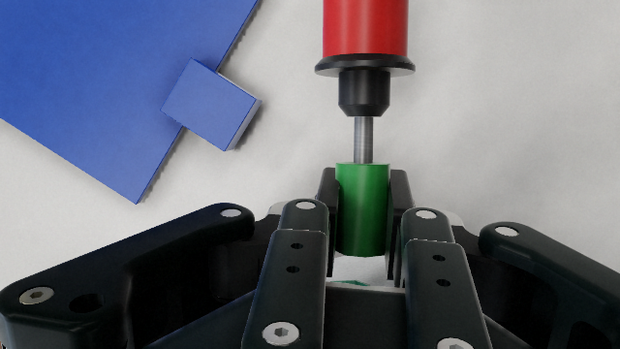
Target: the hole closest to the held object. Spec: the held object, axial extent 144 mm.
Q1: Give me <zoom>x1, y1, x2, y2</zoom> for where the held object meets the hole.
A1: <zoom>240, 99, 490, 349</zoom>
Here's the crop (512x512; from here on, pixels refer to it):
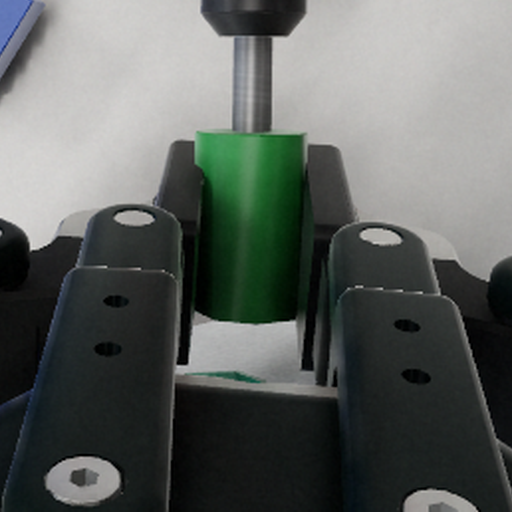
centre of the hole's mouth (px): (191, 393)
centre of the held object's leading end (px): (249, 311)
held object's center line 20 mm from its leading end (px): (250, 183)
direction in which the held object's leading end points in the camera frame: [-0.01, 1.00, 0.08]
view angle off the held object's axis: 77°
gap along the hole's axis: 10.5 mm
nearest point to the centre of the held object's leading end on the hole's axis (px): (180, 326)
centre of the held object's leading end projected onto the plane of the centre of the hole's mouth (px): (259, 377)
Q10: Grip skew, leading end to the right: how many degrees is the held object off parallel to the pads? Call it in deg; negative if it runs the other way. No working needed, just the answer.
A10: 3
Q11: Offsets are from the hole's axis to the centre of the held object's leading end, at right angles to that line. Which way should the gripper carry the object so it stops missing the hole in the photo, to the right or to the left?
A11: It should carry it to the left.
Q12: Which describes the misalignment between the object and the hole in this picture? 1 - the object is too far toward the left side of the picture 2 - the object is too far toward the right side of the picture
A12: 2
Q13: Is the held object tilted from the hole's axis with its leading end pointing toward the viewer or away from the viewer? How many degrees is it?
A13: away, 1°
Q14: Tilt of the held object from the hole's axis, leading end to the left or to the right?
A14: left
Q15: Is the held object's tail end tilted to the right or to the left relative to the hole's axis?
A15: right
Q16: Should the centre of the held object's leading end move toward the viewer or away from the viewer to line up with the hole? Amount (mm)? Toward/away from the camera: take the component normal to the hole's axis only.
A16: toward, 3.1 mm
